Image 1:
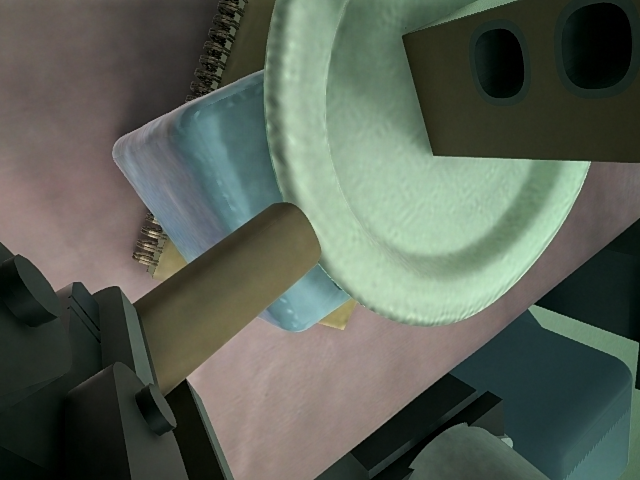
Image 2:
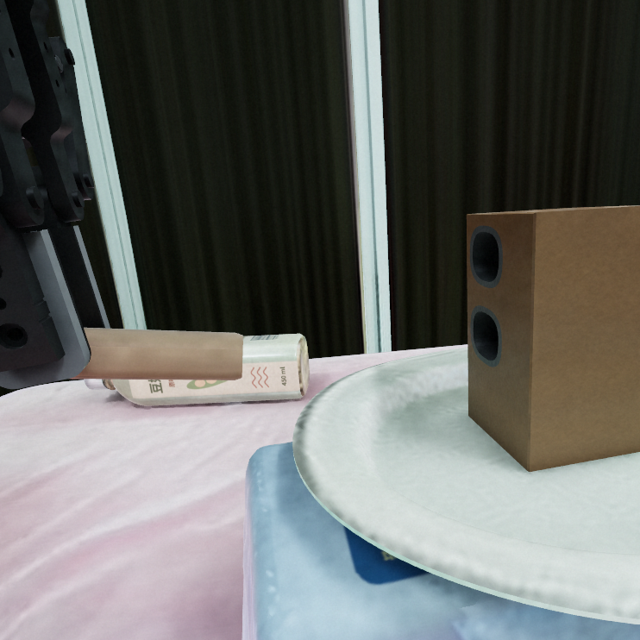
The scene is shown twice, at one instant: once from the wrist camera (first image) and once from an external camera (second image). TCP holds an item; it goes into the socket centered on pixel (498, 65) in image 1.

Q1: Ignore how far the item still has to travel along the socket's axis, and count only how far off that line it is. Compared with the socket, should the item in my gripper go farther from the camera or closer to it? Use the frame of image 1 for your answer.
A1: It should go farther from the camera.
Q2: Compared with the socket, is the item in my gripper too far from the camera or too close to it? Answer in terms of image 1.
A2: It's too close to the camera.
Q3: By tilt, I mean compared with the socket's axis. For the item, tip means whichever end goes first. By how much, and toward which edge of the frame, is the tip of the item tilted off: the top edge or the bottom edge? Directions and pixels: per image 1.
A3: 5° toward the top edge
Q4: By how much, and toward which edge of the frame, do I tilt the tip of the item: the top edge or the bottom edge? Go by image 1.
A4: 5° toward the bottom edge
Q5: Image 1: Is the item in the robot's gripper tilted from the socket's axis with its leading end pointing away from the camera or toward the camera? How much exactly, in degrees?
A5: away, 8°
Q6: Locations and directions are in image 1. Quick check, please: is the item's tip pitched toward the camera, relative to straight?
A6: No
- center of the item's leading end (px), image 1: (299, 230)
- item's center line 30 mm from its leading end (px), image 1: (199, 309)
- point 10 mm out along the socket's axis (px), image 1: (478, 76)
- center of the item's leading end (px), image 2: (242, 356)
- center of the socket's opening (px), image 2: (485, 335)
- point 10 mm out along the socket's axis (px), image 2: (459, 338)
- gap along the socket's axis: 86.9 mm
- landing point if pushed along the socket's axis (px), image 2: (497, 327)
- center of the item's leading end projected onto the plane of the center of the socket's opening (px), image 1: (518, 94)
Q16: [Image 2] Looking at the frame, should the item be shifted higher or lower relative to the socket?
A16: Lower
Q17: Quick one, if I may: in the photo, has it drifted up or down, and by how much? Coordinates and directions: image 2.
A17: Up, 2.5 mm
